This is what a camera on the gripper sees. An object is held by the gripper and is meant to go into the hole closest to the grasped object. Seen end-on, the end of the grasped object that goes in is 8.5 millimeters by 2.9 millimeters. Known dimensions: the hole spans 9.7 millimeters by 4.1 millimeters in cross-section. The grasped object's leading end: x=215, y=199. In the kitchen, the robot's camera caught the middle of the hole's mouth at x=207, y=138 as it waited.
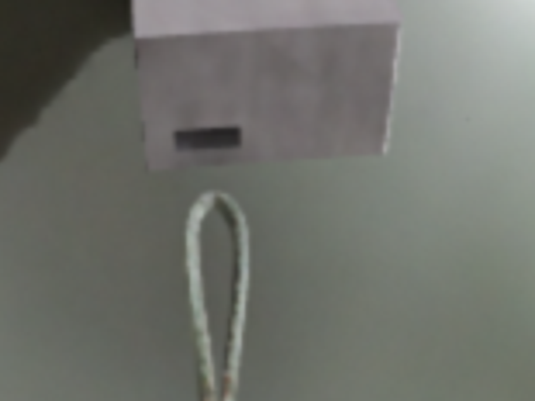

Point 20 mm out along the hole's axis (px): x=218, y=241
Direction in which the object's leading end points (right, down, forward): [-0.01, -0.72, 0.69]
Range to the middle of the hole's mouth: 15.2 cm
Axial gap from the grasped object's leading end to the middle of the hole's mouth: 7.4 mm
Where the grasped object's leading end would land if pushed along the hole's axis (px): x=211, y=163
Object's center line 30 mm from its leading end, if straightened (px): x=234, y=370

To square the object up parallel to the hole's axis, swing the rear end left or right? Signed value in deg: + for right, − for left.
4

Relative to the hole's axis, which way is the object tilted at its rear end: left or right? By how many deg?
Left, 4 deg

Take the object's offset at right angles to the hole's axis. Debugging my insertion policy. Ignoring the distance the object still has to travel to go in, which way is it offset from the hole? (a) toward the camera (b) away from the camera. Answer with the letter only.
b
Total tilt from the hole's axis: 4 deg
